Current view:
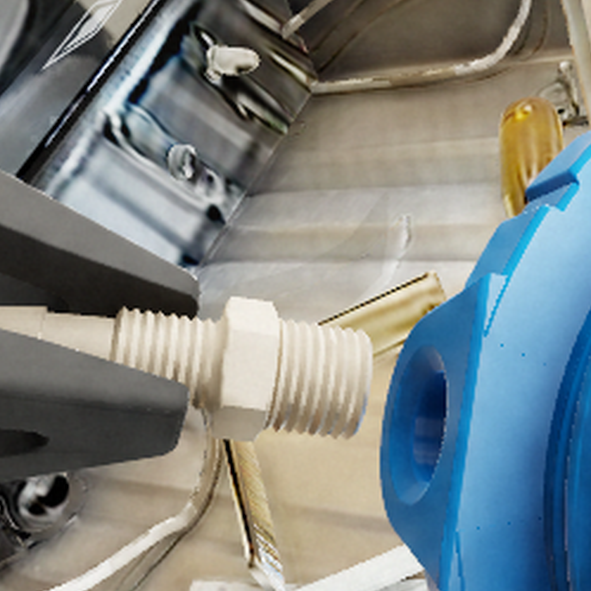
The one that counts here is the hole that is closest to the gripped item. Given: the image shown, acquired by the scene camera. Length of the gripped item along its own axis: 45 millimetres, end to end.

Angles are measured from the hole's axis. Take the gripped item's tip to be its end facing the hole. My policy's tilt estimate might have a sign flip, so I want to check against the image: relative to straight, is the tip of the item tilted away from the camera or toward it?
The tip is tilted toward the camera.
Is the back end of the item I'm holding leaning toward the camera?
No.
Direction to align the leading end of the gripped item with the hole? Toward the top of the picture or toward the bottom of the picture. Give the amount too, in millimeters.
4 mm down
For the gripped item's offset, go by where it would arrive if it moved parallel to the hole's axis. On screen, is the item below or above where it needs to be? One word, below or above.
above
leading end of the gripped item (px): (358, 385)
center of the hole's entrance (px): (416, 424)
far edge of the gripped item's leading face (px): (346, 384)
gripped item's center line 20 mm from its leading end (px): (191, 363)
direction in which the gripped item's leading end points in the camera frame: [0.98, 0.13, 0.15]
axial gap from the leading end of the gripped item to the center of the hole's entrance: 7 mm
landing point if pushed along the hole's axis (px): (415, 393)
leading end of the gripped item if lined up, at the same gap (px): (358, 416)
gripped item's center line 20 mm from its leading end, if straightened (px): (192, 361)
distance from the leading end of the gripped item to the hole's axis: 4 mm
